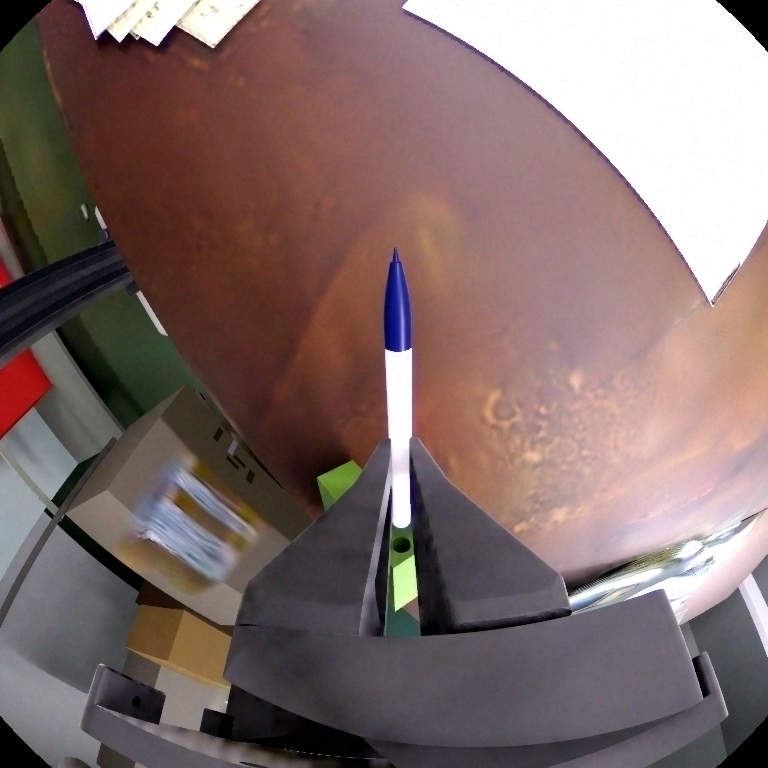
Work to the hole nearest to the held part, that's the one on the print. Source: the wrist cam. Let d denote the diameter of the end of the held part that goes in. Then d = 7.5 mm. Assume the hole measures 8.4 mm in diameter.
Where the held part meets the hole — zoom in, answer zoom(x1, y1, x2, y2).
zoom(350, 450, 470, 570)
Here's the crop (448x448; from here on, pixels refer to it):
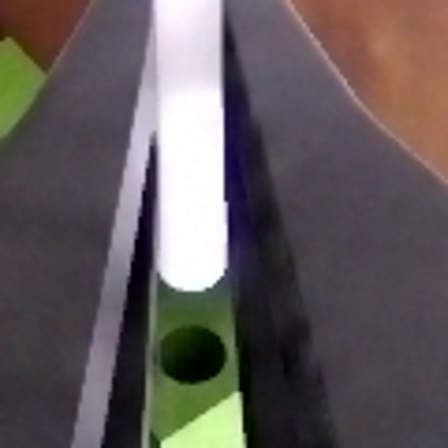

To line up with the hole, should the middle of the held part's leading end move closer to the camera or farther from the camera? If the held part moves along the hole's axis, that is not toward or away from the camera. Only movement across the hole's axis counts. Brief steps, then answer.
Leading end at (191, 263), hole at (191, 354)
Gap along the axis ≈ 15.0 mm
Pushed straight in, it lands at (192, 333)
Its miss has a component of 21.0 px farther from the camera
Scale that way ≈ 6.83 px/mm
Offset = 21.0 / 6.83 = 3.1 mm
Answer: closer

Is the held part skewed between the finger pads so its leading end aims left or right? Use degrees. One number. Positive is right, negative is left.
0
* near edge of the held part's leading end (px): (191, 290)
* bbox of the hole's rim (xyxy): [156, 325, 227, 384]
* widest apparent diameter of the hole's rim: 71 px
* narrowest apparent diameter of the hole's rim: 58 px
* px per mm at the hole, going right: 8.4
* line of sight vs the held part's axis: 37°
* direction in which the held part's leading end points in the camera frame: [0.04, 0.86, 0.51]
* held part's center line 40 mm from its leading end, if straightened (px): (188, 9)
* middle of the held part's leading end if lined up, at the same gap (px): (191, 285)
